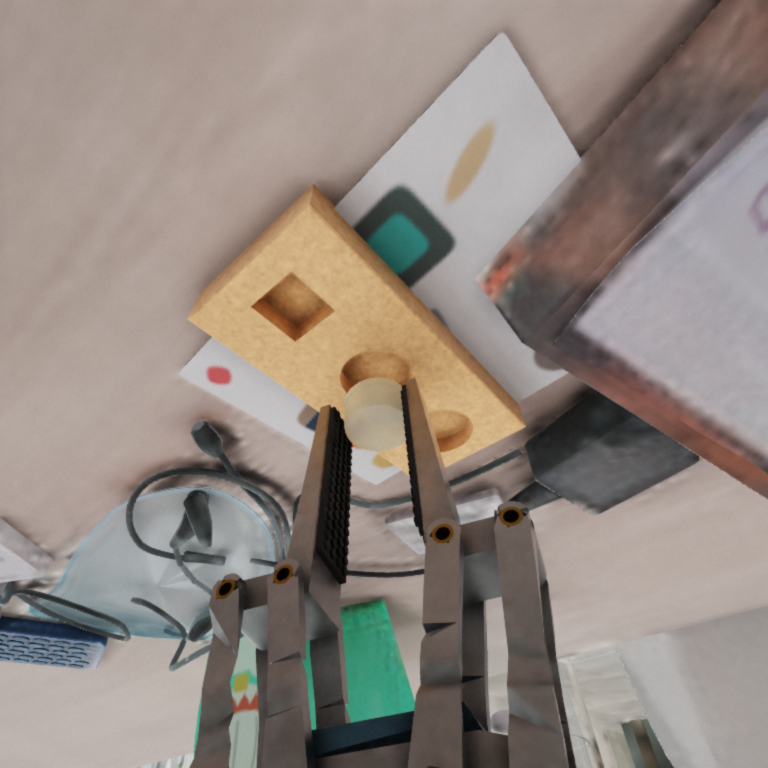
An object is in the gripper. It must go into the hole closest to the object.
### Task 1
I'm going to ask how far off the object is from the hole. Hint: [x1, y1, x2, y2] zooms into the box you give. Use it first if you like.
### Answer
[310, 330, 440, 460]
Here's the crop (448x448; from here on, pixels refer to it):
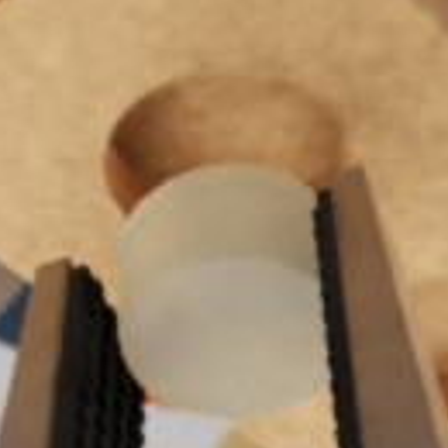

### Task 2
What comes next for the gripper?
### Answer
Tilt the object's back end 6.2° farther from the camera, pivoting on its leading end. Then slide it straight in.
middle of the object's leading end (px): (231, 254)
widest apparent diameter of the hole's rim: 251 px
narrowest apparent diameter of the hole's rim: 184 px
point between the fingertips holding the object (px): (226, 292)
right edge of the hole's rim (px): (354, 162)
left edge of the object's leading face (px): (116, 259)
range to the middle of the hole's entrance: 22.2 cm
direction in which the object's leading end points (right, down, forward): [-0.05, -0.60, 0.80]

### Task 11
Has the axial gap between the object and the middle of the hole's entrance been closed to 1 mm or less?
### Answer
no
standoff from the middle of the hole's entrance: 16.9 mm
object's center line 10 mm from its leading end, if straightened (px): (233, 310)
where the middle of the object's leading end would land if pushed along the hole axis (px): (228, 167)
